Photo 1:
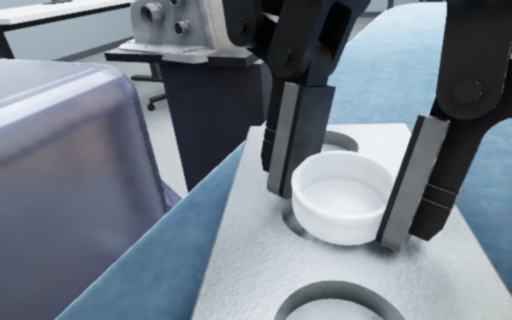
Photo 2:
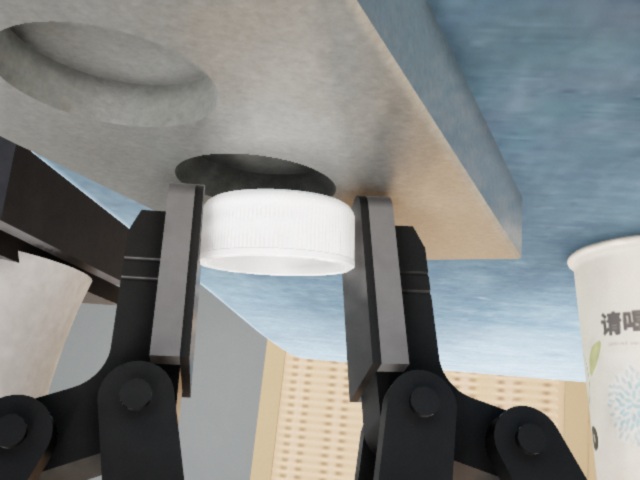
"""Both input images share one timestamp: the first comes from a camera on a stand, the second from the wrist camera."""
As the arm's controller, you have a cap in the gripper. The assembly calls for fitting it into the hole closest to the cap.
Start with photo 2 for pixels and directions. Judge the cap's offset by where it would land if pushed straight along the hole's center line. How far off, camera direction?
2 mm too far from the camera.
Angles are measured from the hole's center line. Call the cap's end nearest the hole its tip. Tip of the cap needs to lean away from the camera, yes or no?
Yes
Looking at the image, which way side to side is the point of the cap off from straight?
Left
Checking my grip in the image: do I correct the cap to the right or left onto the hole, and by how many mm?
Left, 5 mm
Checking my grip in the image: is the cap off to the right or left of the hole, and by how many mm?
Right, 5 mm
